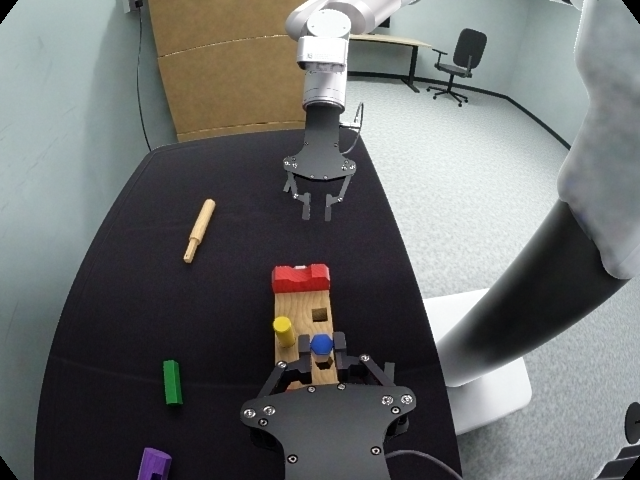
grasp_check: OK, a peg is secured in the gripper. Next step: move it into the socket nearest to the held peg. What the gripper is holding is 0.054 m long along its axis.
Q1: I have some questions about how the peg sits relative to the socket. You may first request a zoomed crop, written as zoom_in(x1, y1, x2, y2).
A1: zoom_in(270, 300, 370, 400)
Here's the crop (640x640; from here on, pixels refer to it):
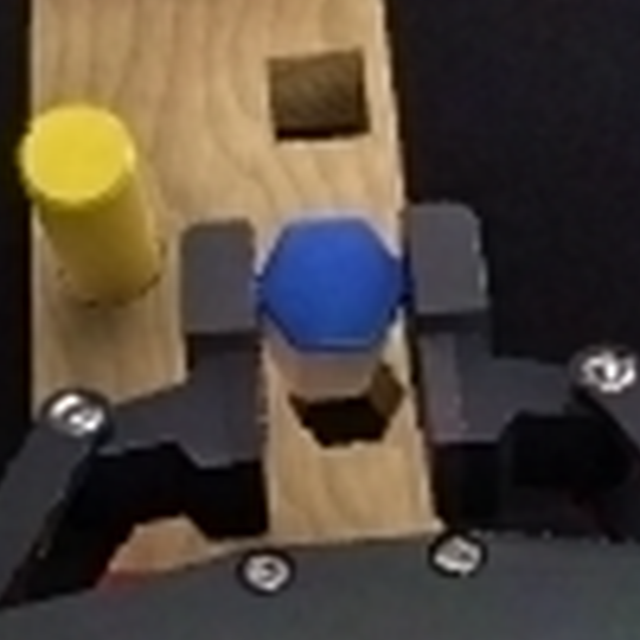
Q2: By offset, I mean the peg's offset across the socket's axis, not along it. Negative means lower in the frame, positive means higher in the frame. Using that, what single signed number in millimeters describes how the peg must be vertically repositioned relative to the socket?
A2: -1.9 mm
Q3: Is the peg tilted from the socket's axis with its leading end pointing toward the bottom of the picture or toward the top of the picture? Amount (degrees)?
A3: Up, 9 degrees
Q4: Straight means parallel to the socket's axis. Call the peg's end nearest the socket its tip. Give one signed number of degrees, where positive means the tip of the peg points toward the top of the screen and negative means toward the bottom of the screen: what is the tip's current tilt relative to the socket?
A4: 9
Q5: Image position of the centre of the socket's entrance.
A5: x=346, y=395
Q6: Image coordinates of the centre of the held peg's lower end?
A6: x=326, y=346
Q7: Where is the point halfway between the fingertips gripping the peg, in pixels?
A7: x=329, y=278
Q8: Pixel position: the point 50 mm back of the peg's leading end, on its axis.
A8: x=330, y=288
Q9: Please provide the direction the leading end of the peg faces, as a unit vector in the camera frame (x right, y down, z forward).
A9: [0.00, 0.53, 0.85]
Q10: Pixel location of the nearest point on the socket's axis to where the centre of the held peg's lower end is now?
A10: x=349, y=359
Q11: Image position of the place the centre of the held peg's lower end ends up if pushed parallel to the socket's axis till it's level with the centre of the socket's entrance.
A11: x=326, y=383
